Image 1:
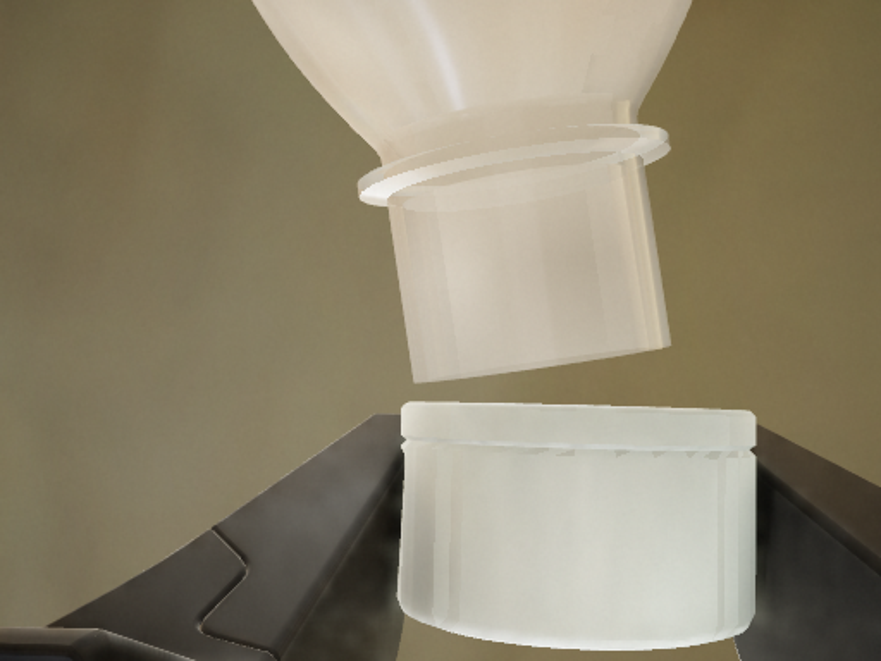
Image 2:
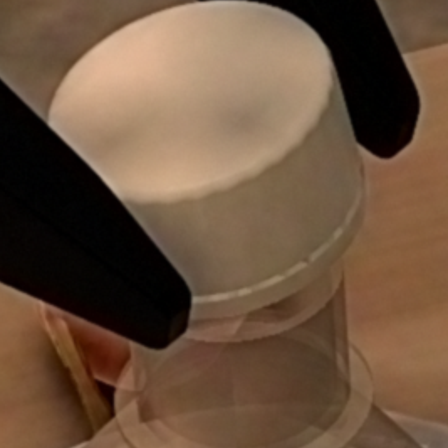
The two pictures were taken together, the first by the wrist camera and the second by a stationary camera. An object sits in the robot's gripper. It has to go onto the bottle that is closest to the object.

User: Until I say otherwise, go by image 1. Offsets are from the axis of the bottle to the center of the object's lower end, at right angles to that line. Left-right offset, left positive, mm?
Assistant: -3 mm
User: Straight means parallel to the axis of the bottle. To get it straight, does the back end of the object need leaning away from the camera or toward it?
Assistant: Away from the camera
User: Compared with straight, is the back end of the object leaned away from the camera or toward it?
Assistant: Toward the camera
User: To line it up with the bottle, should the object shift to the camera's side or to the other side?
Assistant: the other side
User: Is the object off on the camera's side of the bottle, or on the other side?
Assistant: the camera's side
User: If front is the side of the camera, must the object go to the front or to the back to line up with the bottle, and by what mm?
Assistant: To the back, 3 mm.
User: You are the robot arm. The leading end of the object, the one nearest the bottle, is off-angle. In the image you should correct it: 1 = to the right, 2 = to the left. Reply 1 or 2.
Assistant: 2
